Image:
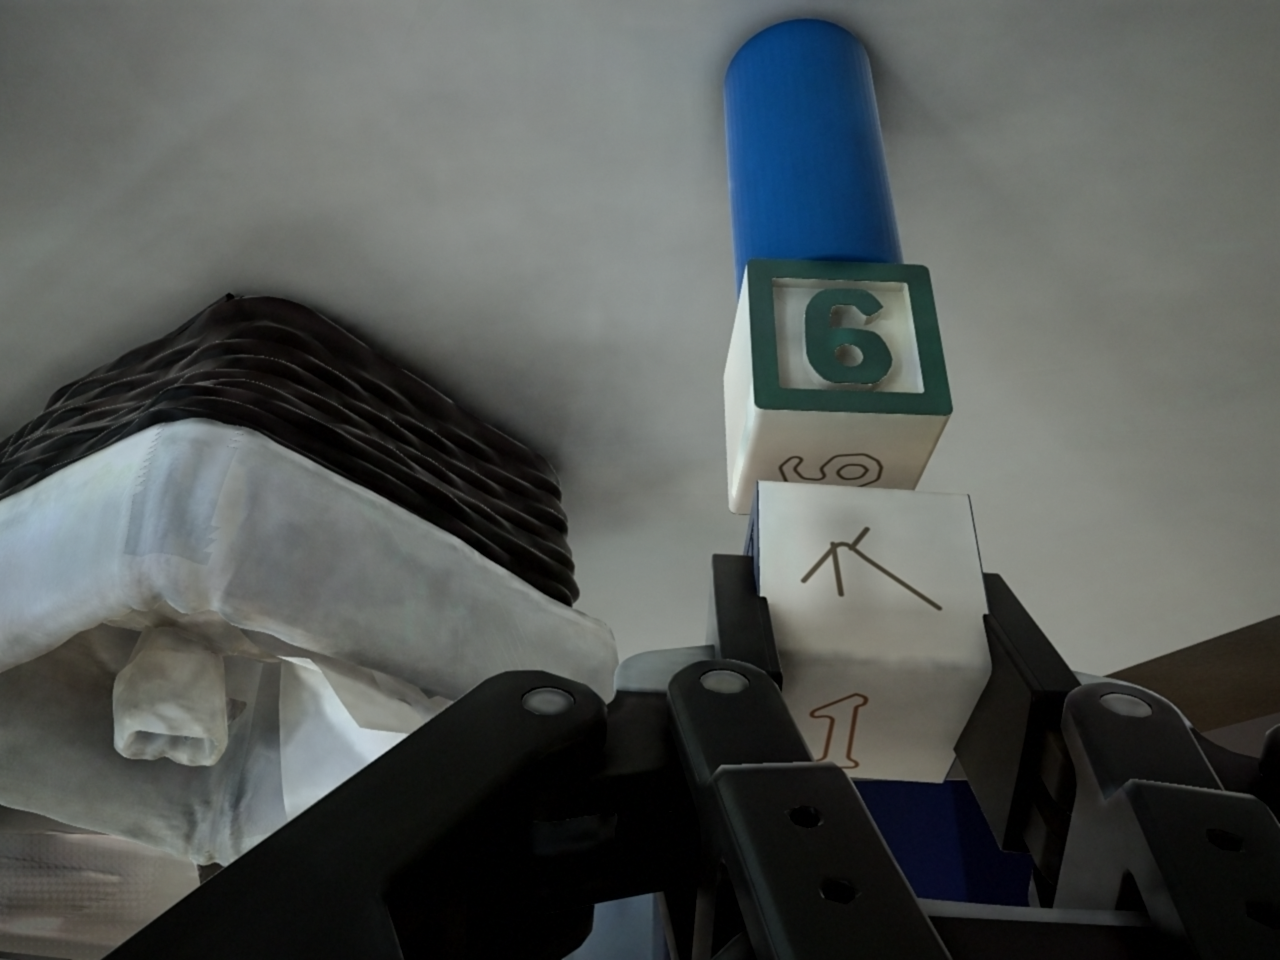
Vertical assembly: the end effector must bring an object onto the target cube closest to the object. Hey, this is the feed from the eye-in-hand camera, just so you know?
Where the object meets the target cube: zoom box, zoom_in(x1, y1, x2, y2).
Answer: zoom_in(590, 320, 1060, 790)
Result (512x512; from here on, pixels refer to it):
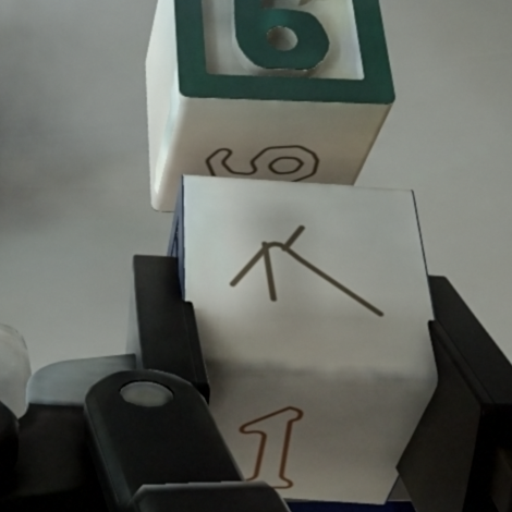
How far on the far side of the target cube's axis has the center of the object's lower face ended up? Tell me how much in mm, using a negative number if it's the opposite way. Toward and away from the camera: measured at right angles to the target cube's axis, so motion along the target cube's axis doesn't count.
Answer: 1.6
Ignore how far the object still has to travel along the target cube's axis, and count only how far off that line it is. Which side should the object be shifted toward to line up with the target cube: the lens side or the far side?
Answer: the lens side
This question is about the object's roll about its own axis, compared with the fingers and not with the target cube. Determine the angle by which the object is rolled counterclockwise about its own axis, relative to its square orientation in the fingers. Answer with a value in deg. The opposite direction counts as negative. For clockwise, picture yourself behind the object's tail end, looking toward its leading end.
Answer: 0
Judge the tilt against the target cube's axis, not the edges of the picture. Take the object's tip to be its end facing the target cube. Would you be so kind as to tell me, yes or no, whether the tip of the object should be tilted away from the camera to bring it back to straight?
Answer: No
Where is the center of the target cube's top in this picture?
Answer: [266, 162]
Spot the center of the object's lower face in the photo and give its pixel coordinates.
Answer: [276, 250]
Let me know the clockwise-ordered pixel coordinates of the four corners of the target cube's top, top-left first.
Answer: [178, 97], [398, 105], [341, 218], [151, 212]
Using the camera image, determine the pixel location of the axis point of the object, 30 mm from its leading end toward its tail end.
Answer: [295, 439]
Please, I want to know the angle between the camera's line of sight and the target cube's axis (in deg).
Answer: 58°
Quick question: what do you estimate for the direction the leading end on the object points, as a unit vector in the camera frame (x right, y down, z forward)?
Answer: [0.04, -0.74, 0.67]
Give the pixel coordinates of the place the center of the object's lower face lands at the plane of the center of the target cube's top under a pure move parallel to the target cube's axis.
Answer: [268, 168]
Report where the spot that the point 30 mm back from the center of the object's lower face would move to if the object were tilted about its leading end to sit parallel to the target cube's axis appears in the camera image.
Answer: [298, 458]
